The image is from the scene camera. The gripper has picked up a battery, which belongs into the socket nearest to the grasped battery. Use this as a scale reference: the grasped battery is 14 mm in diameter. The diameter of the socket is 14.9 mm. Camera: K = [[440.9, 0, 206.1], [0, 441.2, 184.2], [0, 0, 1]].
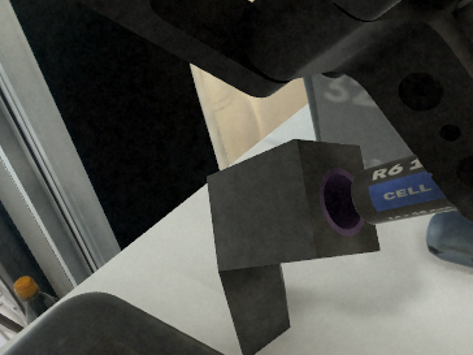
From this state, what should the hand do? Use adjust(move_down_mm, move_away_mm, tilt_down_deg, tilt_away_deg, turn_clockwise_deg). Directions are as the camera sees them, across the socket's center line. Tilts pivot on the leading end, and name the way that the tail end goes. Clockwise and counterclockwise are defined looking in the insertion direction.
adjust(-0.5, -0.4, 0, 0, 0)
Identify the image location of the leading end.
[367, 197]
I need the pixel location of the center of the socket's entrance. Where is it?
[343, 201]
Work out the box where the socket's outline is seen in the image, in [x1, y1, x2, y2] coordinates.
[323, 174, 361, 229]
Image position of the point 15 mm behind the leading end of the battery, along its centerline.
[424, 183]
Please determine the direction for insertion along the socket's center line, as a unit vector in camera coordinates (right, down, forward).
[-0.56, 0.23, 0.80]
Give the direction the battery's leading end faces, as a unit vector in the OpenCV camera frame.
[-0.56, 0.23, 0.79]
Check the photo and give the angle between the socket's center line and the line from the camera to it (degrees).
52.9 degrees
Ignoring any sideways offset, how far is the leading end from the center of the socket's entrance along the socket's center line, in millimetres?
7.2 mm
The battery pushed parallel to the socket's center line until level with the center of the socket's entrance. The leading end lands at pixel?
[344, 202]
